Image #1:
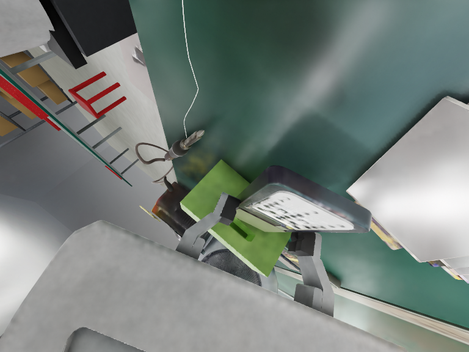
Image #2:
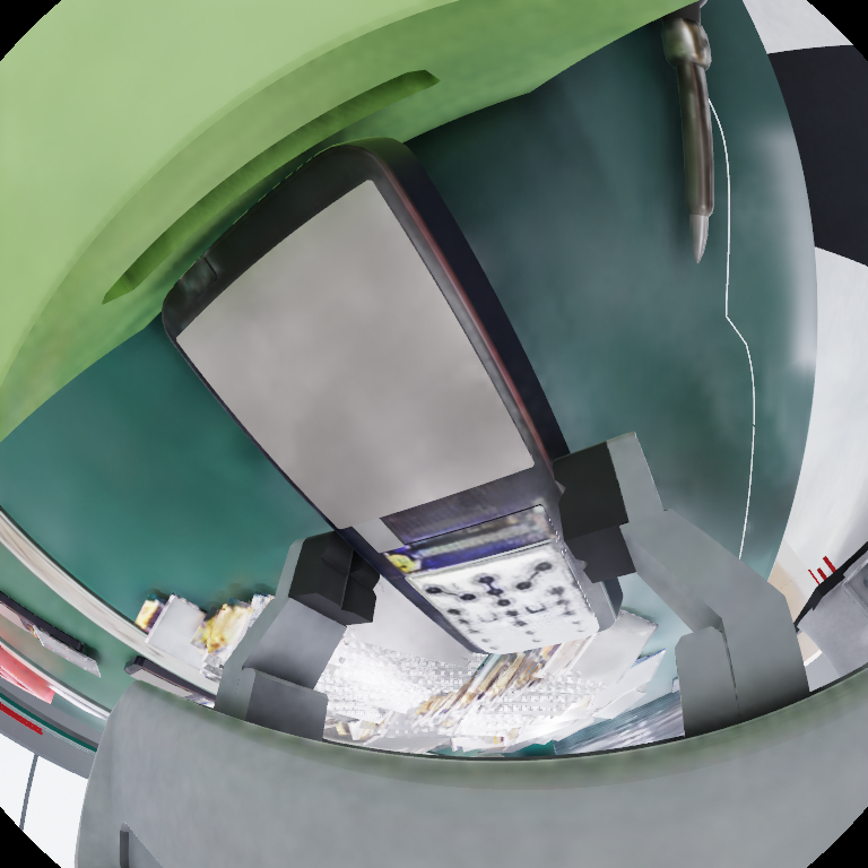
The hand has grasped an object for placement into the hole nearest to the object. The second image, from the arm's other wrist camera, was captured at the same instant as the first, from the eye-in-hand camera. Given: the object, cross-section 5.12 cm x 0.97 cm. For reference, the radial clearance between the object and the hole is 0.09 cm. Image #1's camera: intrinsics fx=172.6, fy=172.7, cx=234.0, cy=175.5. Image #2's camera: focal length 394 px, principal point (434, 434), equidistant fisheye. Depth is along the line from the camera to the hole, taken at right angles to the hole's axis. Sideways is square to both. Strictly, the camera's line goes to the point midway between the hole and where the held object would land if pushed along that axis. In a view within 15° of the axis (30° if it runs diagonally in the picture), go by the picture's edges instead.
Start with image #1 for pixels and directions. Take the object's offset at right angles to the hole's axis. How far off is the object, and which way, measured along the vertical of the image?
1.5 mm toward the top
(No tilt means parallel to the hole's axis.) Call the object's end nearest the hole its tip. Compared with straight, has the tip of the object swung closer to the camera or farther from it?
farther
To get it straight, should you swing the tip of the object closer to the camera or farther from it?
closer
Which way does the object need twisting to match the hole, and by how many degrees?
Clockwise, 14°
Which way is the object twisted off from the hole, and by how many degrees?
Counterclockwise, 14°
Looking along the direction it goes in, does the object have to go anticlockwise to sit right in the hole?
No
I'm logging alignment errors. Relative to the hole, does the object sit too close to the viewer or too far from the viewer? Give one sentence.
It sits too far from the viewer.
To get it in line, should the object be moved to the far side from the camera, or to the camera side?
To the camera side, 13.6 mm.
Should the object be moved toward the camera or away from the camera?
toward the camera
